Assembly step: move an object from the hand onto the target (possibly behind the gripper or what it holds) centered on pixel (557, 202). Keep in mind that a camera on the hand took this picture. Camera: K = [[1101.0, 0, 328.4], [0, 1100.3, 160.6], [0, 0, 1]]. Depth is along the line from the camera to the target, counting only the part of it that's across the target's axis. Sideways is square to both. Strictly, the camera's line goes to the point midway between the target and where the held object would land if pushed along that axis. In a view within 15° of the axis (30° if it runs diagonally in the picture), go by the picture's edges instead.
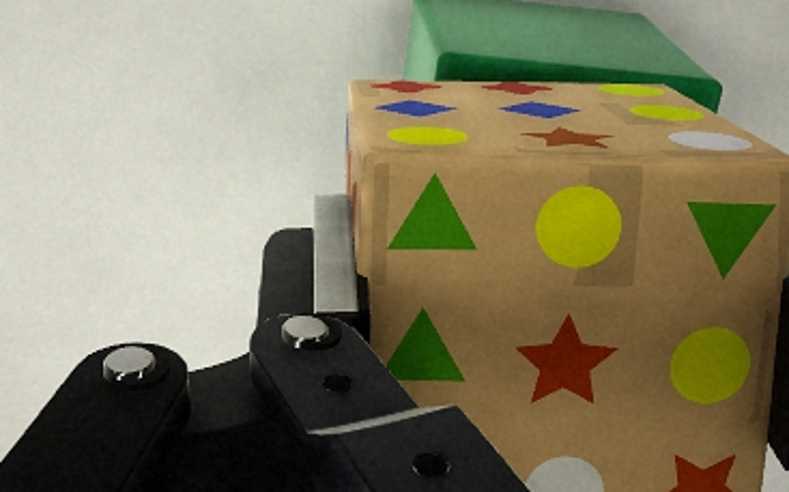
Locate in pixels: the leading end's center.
(497, 233)

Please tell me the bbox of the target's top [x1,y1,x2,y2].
[399, 54, 728, 336]

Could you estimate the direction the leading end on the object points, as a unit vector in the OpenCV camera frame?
[-0.02, -0.24, 0.97]

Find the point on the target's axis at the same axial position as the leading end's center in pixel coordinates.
(565, 219)

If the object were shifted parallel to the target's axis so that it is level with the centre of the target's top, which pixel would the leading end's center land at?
(491, 216)

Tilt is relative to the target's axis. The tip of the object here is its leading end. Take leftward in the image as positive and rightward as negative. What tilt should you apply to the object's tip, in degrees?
-3°

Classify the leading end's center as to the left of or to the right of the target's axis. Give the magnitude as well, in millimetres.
11.6 mm left

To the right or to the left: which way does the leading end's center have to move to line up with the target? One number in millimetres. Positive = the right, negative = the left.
+11.6

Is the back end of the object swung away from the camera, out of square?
No

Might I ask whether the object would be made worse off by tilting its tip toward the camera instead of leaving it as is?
No

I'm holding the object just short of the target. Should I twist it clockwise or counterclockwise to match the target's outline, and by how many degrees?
Clockwise, 5 degrees.

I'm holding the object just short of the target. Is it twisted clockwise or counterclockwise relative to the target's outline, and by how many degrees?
Counterclockwise, 5 degrees.
